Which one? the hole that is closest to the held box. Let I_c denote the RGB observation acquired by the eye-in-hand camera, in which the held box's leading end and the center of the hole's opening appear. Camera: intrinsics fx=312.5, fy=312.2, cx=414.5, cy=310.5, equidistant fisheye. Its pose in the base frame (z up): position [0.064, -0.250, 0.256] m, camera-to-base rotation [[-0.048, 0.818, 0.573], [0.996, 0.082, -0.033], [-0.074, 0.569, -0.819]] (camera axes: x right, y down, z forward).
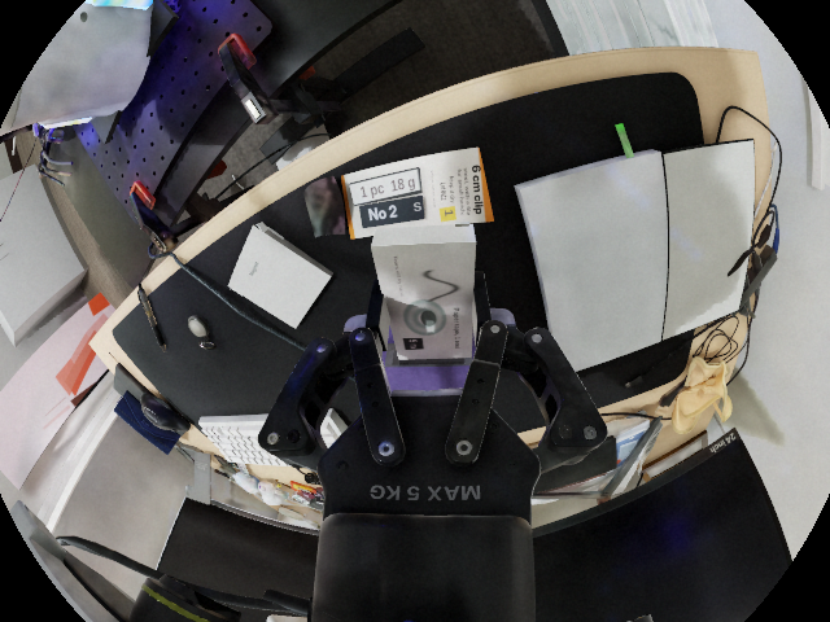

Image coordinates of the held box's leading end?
(435, 349)

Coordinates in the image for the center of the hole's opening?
(428, 354)

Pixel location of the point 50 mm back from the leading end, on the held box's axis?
(430, 298)

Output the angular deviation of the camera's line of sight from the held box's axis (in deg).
36°

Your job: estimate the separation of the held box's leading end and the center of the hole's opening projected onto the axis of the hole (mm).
7 mm

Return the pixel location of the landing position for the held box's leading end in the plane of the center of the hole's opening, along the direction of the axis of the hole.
(435, 355)

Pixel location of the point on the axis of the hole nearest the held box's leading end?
(427, 348)

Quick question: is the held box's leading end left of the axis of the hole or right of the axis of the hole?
Right

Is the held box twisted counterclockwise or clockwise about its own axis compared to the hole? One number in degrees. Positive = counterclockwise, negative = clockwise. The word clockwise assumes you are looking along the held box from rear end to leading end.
1

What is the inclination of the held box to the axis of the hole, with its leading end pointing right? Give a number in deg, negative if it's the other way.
-1

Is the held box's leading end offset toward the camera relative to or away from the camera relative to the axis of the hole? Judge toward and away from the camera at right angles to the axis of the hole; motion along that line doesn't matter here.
Toward

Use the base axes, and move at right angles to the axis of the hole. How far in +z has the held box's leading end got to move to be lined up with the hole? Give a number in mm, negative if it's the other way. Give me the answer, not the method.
-1

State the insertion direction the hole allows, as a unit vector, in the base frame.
[0.96, 0.14, -0.24]

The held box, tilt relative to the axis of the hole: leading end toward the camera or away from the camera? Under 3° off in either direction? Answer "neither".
neither

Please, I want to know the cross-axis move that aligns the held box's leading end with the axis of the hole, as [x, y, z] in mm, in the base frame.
[0.5, -5.0, -1.2]

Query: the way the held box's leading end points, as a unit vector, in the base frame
[0.97, 0.13, -0.22]
